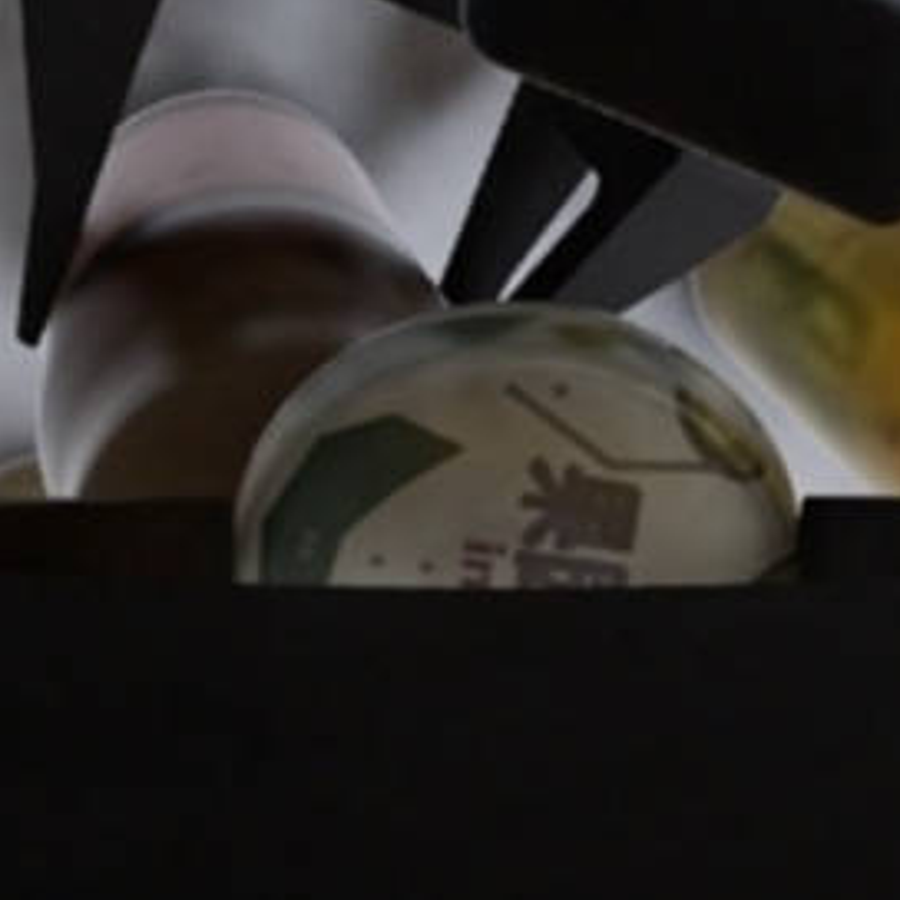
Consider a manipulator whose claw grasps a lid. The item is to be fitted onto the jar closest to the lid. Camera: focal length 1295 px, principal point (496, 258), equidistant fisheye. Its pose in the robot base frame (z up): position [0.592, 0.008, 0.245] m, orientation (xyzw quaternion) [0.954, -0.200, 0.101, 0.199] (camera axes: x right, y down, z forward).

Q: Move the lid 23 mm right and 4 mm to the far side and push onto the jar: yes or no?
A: No. That move goes the wrong way. Swing the lid's back end 15° right and 9° to the far side, pivoting on its leading end. Shift the lid 23 mm left and 4 mm to the far side. Then slide it straight on.
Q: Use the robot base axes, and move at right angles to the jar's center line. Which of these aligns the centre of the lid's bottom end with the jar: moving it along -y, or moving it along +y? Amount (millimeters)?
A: -y, 2 mm
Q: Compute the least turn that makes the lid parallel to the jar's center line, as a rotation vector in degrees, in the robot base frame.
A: [10, 14, 0]
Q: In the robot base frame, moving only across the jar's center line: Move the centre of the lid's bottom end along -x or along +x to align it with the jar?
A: -x
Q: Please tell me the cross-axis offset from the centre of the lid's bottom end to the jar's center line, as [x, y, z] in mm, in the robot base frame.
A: [-23.0, -1.7, 0.0]
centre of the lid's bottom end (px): (516, 566)
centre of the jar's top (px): (297, 574)
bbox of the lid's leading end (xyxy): [236, 296, 797, 784]
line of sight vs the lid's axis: 30°
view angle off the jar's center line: 35°
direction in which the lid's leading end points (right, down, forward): [0.01, -0.29, 0.96]
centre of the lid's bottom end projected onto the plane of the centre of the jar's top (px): (470, 479)
